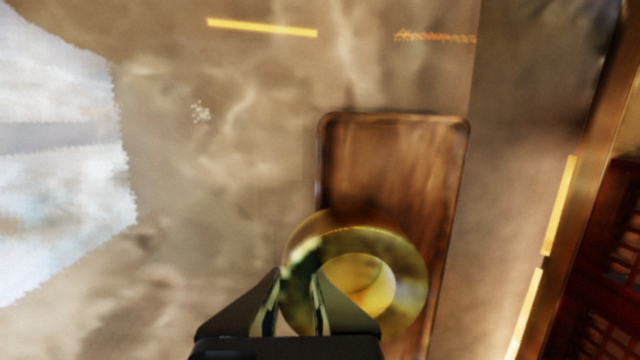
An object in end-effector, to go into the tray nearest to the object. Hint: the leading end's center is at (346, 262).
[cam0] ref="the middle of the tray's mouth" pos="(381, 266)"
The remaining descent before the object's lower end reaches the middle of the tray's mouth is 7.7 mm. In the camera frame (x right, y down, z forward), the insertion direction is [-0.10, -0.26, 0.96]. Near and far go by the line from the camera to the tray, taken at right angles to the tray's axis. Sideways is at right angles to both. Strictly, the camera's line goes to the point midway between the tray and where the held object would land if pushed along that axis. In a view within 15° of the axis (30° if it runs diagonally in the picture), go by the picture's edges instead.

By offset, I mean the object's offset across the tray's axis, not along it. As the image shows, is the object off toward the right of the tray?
No
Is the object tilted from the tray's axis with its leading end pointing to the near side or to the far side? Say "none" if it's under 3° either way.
none
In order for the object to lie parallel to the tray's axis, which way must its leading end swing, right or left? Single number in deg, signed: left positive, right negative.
+4
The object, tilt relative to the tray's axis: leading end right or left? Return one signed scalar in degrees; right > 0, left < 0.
+4
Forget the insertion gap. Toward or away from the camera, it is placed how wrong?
Too much toward the camera
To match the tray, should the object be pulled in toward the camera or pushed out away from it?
Pushed out
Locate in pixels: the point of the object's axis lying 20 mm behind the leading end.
(350, 280)
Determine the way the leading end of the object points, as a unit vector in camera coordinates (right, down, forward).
[-0.05, -0.29, 0.96]
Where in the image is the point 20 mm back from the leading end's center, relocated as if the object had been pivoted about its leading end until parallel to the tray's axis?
(351, 279)
